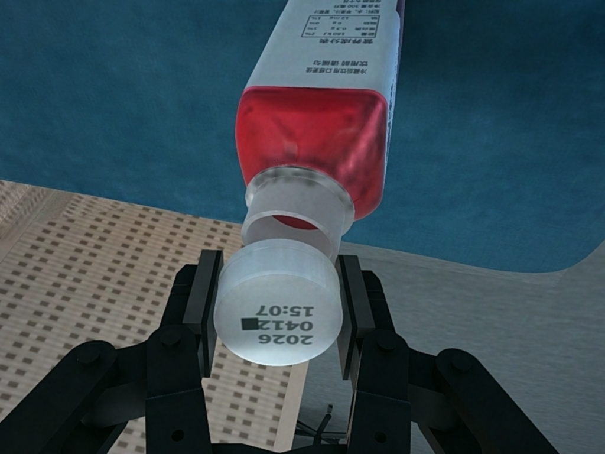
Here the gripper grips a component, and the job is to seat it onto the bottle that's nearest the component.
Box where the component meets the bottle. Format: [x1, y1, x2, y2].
[210, 140, 420, 350]
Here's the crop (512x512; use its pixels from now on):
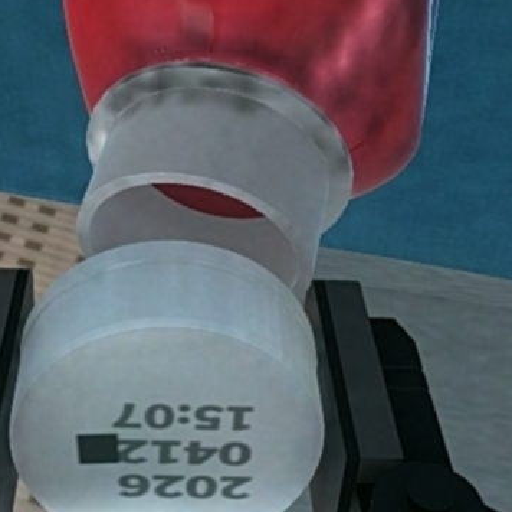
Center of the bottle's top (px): x=192, y=255
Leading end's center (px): x=168, y=360
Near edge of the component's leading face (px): x=192, y=240
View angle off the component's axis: 40.7°
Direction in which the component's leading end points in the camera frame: [-0.04, -0.55, 0.84]
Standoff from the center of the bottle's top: 13.0 mm
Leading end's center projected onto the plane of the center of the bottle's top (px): x=189, y=284
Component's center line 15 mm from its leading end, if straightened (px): x=141, y=458
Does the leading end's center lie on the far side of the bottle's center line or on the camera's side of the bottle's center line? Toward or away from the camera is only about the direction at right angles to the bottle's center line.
Far side
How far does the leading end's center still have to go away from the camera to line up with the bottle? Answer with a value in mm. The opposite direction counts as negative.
-6.9
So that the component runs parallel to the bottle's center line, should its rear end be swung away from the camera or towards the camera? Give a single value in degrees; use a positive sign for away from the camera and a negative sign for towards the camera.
+19.9
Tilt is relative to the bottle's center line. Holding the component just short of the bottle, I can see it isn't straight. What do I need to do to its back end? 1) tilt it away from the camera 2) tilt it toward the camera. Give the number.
1
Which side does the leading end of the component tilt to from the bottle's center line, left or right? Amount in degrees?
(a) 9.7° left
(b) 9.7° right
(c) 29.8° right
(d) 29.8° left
a
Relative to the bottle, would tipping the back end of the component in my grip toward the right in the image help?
No
